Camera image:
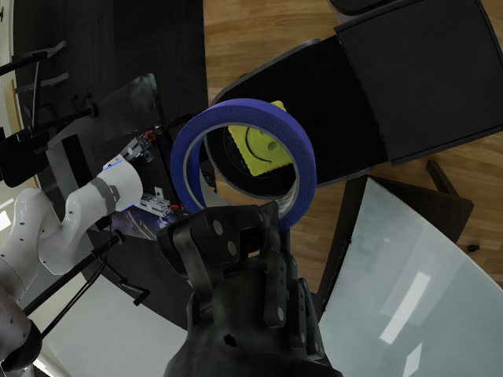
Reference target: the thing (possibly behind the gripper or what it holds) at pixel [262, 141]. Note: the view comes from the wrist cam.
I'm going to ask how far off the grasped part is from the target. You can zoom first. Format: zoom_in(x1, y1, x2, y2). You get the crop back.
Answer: zoom_in(150, 60, 330, 240)
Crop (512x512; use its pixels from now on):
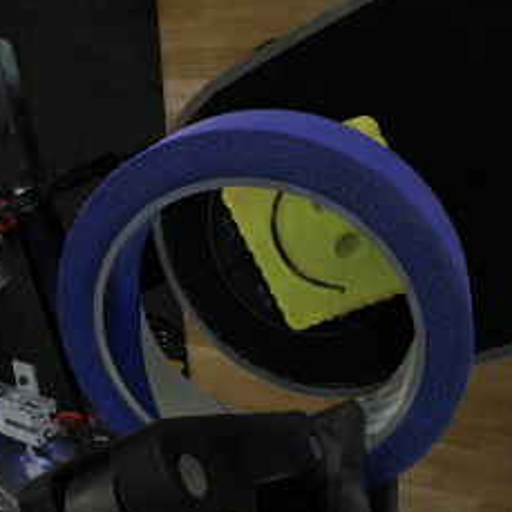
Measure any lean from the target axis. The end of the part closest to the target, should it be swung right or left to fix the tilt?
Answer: It should be swung right.
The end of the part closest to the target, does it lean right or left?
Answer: It leans left.
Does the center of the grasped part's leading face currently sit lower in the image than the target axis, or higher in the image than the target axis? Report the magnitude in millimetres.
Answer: 13 mm lower
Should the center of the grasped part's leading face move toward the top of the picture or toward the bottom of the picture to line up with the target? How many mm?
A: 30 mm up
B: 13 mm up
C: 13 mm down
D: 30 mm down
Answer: B
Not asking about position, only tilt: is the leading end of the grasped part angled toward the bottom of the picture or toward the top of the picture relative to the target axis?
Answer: up
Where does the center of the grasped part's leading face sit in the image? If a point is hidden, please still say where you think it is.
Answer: (273, 300)
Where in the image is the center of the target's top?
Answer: (320, 232)
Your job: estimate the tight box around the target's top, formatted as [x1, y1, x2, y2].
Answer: [215, 115, 435, 335]
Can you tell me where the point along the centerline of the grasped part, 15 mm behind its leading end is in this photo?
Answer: (260, 326)
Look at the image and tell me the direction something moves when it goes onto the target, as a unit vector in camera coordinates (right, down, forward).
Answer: [0.43, -0.43, 0.80]
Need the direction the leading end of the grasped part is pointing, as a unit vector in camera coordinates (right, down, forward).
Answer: [0.20, -0.50, 0.84]
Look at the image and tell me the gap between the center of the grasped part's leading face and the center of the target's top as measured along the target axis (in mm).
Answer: 24
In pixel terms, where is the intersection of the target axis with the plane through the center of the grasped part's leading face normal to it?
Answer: (283, 257)
